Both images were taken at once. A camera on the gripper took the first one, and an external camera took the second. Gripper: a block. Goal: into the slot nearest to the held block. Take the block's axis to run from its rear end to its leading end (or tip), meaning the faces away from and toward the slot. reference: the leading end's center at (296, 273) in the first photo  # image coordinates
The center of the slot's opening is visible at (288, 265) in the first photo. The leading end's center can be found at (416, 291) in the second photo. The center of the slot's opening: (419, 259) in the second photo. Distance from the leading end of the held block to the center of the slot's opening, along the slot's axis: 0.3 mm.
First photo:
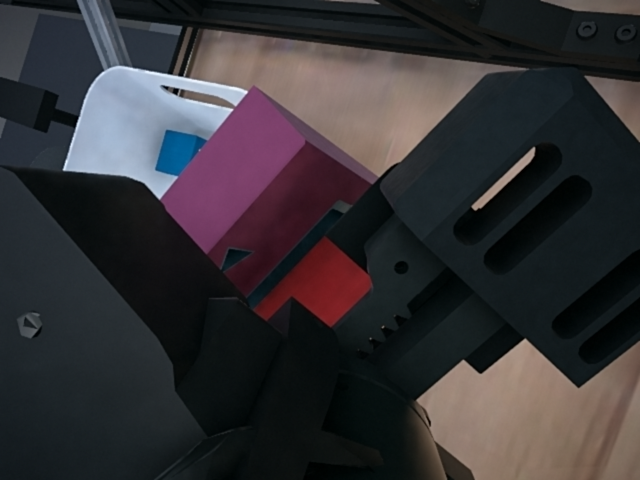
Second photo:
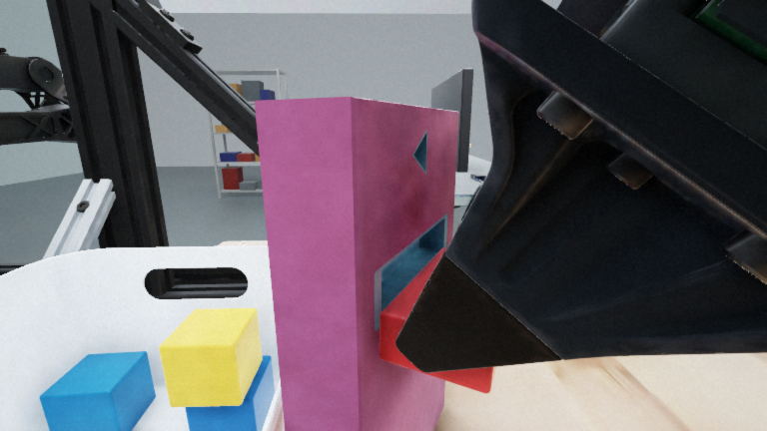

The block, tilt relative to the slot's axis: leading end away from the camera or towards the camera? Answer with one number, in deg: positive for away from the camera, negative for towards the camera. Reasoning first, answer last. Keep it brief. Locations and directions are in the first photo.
Leading end at (296, 273)
20 mm back along its center line: (324, 309)
If it were straight, that would be at (324, 309)
The difference has a component of 0.2 px away from the camera
At about 0.64 px/mm, that's 0.2 / 0.64 = 0.3 mm
Its rear end leans asin(0.3 / 20) = 1° that way, so its leading end points towards the camera
Answer: -1

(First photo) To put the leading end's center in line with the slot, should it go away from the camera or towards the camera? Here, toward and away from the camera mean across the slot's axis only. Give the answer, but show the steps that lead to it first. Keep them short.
The first photo: leading end at (296, 273), slot at (288, 265)
The second photo: leading end at (416, 291), slot at (419, 259)
Let g be the gap along the axis, d the offset away from the first photo's camera, and s the offset to the right in the first photo
s ≈ 0.3 mm
In the first photo it looks 4.7 mm out along the axis: 0.93 g + 0.38 d = 4.7
In the second photo it looks 11.5 mm across the axis (down is positive): 1.0 d - 0.05 s = 11.5
Solving: g = 0.3 mm, d = 11.5 mm
Answer: Towards

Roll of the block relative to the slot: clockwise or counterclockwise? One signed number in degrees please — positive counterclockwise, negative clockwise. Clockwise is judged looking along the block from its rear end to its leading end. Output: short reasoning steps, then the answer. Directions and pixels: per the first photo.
Across its leading end, its midline runs from (250, 320) to (344, 223)
Matched to the slot, that would run from (251, 320) to (344, 223)
So it's rolled about 1° clockwise
Answer: -1

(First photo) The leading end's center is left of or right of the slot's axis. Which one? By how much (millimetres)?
0.3 mm right
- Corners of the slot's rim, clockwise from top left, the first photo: (332, 208), (347, 214), (251, 314), (229, 316)
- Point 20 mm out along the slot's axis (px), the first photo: (318, 302)
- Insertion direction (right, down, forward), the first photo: [-0.60, -0.71, 0.38]
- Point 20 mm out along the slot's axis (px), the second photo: (477, 268)
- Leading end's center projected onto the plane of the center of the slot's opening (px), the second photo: (415, 291)
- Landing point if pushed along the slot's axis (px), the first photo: (295, 273)
